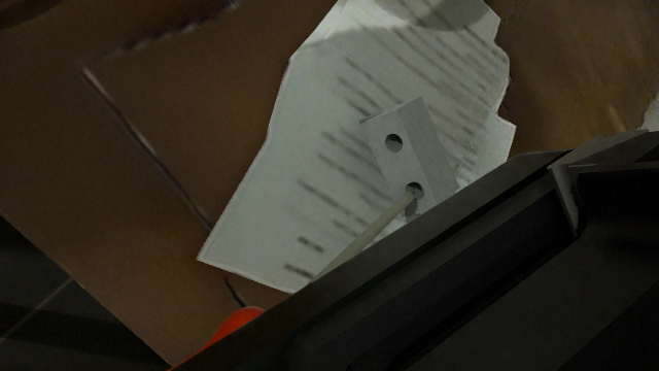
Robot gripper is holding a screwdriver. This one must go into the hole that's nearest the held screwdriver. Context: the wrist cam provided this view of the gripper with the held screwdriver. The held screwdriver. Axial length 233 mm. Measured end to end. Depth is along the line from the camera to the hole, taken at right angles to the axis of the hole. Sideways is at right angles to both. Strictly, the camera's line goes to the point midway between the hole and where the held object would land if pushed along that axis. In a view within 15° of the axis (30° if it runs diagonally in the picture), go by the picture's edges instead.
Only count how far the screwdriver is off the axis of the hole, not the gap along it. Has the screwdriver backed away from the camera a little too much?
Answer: No
